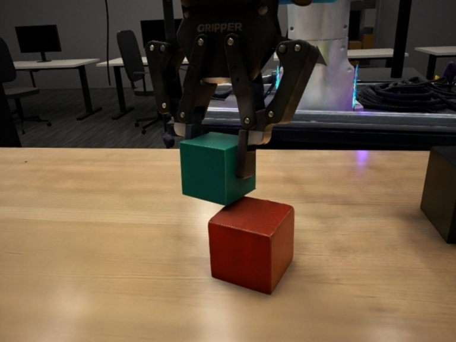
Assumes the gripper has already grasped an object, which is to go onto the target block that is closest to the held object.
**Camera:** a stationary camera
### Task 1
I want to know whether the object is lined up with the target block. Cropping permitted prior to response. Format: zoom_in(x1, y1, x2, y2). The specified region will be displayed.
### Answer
zoom_in(110, 50, 360, 300)
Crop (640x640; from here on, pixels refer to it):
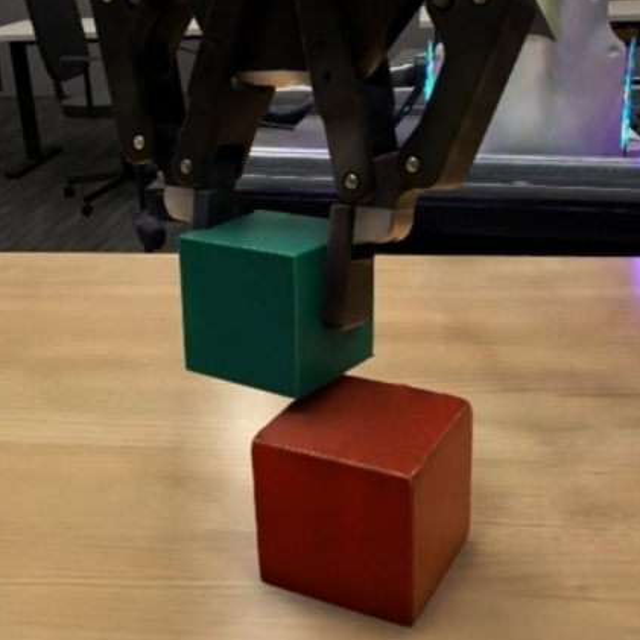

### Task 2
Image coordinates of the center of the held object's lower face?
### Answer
[281, 363]

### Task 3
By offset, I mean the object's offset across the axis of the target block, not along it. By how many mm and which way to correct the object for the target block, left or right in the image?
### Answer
25.4 mm right

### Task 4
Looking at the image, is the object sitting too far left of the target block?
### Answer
Yes

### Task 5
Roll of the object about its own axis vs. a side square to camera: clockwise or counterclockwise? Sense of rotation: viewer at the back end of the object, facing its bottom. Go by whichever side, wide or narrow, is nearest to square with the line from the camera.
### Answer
Clockwise

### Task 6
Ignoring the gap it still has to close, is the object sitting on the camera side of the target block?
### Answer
No

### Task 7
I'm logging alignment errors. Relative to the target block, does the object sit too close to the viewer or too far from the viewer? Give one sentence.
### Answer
It sits too far from the viewer.

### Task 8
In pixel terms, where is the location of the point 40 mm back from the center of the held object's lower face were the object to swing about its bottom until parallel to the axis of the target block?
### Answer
[275, 247]

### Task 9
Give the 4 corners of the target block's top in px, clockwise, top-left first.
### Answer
[248, 438], [326, 369], [474, 397], [413, 477]

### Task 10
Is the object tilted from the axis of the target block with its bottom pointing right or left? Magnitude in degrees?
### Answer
Left, 2 degrees

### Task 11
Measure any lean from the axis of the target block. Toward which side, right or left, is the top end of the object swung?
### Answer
right

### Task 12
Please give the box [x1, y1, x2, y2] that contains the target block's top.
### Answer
[248, 369, 474, 477]

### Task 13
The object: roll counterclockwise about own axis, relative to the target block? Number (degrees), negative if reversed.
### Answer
-6

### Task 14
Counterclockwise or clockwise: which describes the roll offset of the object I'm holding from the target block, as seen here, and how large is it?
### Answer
Clockwise, 6°.

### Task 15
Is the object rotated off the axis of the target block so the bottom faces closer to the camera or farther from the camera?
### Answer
Closer

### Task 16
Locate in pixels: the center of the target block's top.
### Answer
[364, 417]

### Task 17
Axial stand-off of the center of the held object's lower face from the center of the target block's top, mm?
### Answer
3.1 mm

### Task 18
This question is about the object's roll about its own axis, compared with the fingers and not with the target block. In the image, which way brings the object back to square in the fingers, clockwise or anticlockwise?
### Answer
anticlockwise

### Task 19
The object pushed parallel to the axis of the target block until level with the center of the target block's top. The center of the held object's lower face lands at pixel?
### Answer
[281, 372]

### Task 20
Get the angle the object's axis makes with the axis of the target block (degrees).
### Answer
4 degrees
